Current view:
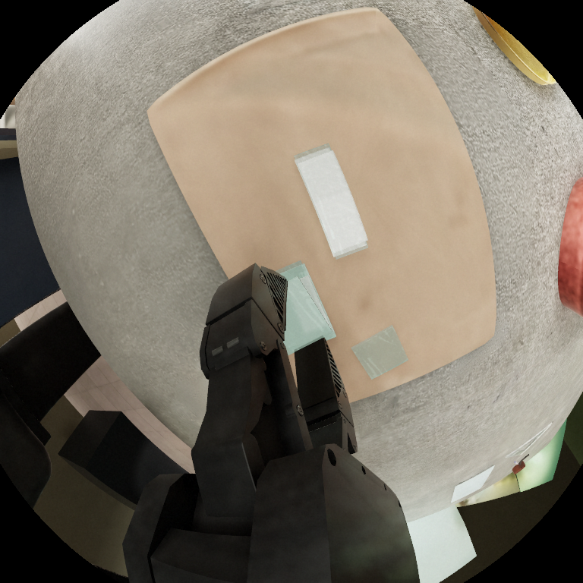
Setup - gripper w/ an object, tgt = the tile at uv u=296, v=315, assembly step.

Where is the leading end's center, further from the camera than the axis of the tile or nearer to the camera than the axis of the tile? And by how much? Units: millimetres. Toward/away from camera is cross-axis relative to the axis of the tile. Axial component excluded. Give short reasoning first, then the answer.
Leading end at (290, 318), tile at (296, 315)
Gap along the axis ≈ 14.3 mm
Pushed straight on, it lands at (291, 310)
Its miss has a component of 5.0 px nearer to the camera
Scale that way ≈ 1.09 px/mm
Offset = 5.0 / 1.09 = 4.6 mm
Answer: 4.6 mm nearer
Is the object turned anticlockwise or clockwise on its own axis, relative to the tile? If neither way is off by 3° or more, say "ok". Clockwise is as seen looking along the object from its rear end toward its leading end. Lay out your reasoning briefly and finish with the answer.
Across its leading end, its midline runs from (266, 331) to (316, 304)
Matched to the tile, that would run from (264, 329) to (317, 307)
So it's rolled about 7° anticlockwise
Answer: Anticlockwise
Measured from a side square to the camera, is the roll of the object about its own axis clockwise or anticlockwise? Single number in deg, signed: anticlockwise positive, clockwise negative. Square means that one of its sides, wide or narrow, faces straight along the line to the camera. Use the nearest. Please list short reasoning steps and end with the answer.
Across its leading end, its midline runs from (266, 331) to (316, 304)
Square to the camera, that would run from (261, 319) to (319, 317)
So it's rolled about 30° anticlockwise
Answer: +30
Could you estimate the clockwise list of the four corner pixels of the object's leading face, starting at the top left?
(246, 305), (297, 275), (332, 330), (284, 354)
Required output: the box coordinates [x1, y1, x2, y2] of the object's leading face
[246, 275, 332, 354]
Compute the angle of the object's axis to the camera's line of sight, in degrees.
29
